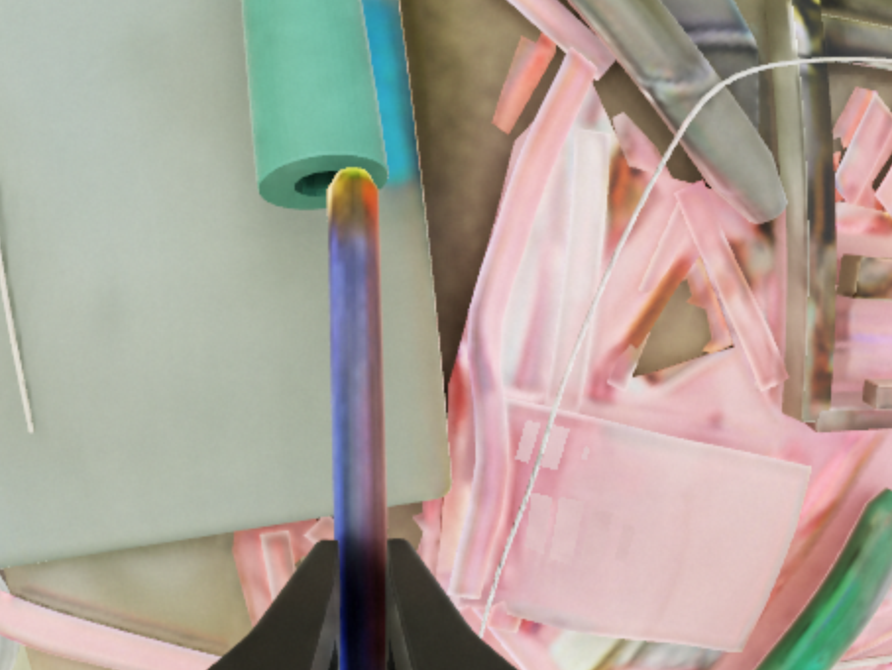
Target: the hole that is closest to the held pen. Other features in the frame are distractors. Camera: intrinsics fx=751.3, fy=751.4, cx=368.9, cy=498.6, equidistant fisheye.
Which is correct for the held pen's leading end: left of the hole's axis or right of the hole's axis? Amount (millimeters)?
right, 5 mm

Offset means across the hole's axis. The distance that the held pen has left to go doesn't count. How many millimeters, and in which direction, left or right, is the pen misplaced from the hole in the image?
5 mm, right

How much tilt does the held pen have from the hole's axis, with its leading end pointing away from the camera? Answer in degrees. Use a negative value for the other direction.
-1

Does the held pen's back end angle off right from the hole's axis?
no

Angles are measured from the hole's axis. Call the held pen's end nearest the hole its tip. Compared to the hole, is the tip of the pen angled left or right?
Right.

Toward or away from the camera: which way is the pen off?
Toward the camera

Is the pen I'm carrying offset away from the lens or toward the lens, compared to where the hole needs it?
It's offset toward the lens.

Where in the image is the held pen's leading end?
[352, 174]

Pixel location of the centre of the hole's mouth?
[323, 184]

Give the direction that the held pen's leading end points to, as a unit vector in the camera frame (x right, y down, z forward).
[-0.02, -1.00, 0.00]

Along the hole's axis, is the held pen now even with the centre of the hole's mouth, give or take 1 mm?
yes

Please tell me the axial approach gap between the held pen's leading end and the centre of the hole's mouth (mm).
1 mm

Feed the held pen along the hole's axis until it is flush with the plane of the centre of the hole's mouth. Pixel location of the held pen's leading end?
[351, 169]

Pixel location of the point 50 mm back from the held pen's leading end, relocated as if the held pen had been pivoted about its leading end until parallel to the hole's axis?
[391, 472]
